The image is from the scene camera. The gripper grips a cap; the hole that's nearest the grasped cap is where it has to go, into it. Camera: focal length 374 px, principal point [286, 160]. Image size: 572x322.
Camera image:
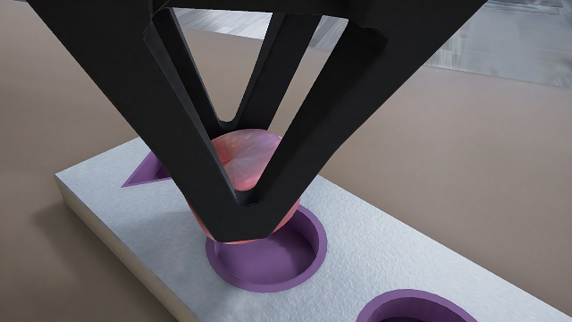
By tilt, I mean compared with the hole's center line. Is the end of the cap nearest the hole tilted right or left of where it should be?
right
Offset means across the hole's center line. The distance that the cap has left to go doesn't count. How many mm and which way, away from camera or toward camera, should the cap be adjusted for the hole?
4 mm toward the camera.
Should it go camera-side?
Yes.
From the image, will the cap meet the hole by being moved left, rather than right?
No
